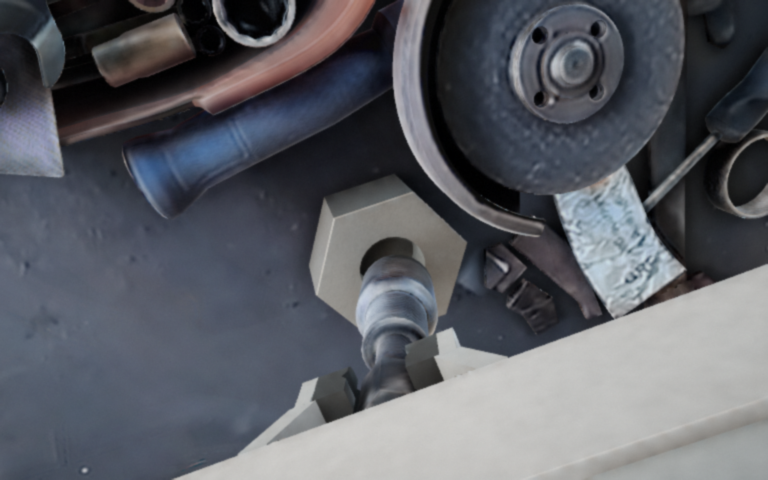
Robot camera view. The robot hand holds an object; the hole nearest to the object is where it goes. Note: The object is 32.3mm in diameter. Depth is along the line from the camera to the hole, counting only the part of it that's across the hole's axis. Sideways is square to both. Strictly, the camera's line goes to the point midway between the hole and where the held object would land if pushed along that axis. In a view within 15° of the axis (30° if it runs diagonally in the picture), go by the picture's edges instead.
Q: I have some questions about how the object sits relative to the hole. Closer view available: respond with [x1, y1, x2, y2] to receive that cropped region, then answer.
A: [290, 140, 600, 450]
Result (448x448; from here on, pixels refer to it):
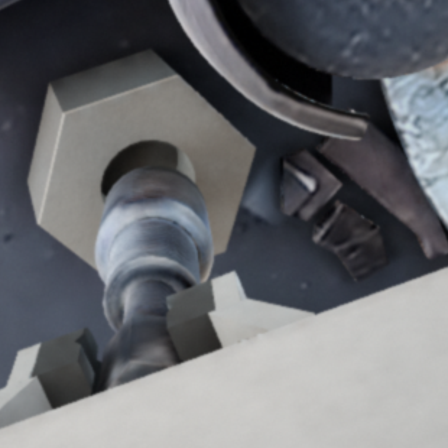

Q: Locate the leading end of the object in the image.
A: [155, 214]

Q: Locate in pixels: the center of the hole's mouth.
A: [148, 186]

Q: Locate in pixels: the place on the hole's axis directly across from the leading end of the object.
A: [165, 214]

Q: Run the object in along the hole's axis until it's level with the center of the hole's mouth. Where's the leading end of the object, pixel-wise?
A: [138, 186]

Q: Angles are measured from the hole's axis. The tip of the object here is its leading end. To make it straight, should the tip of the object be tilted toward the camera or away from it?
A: The tip should be tilted 11° toward the camera.

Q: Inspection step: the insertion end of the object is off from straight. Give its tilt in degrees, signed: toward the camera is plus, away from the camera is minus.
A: -11°

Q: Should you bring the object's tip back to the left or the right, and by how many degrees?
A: The left, 9°

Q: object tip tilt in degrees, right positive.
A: 9

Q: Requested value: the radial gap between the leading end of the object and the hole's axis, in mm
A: 3 mm
